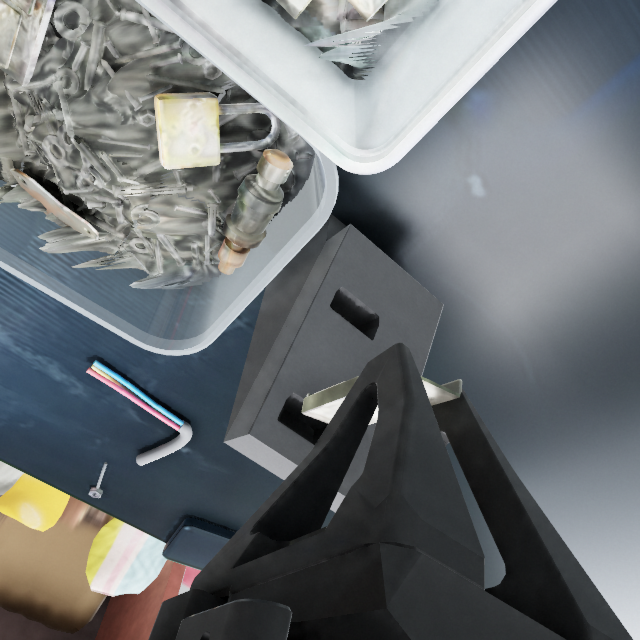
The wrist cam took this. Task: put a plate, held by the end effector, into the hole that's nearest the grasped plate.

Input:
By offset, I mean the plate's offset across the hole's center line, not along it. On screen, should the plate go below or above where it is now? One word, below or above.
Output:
below
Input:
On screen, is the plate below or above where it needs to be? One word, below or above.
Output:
above
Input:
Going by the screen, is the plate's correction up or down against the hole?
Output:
The correction is down on the screen.
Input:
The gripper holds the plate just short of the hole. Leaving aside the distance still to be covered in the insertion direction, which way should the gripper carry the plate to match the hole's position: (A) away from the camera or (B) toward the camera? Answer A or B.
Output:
A
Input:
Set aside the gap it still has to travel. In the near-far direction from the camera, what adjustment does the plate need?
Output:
Move it farther from the camera.
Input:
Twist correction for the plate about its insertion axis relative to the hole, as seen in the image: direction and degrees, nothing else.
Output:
clockwise 13°
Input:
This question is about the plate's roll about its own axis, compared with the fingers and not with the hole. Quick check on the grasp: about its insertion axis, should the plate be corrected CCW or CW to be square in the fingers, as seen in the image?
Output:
CW
